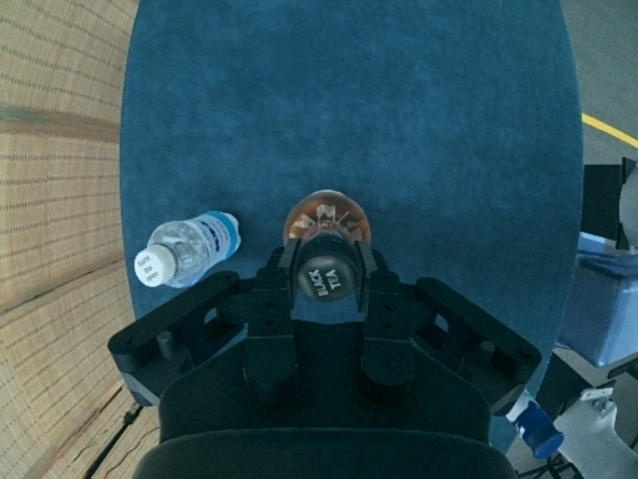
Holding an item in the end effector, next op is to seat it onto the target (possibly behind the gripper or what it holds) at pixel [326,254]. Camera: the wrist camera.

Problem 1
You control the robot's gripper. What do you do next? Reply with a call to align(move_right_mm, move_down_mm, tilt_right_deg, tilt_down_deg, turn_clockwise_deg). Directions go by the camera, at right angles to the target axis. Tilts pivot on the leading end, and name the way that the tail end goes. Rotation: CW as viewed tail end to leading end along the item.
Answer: align(-0.6, -0.2, 0, -21, 0)
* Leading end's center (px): (327, 260)
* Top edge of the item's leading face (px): (327, 235)
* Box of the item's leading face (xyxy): [298, 235, 356, 282]
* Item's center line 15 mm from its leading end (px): (327, 279)
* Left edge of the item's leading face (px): (298, 260)
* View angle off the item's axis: 35.9°
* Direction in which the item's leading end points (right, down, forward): [0.03, -0.53, 0.85]
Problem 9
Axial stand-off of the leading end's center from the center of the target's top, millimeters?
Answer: Hard to tell when looking along the axis: roughly 4 to 21 mm. A look from the side would help.
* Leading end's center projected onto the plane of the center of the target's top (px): (327, 254)
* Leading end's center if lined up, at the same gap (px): (326, 260)
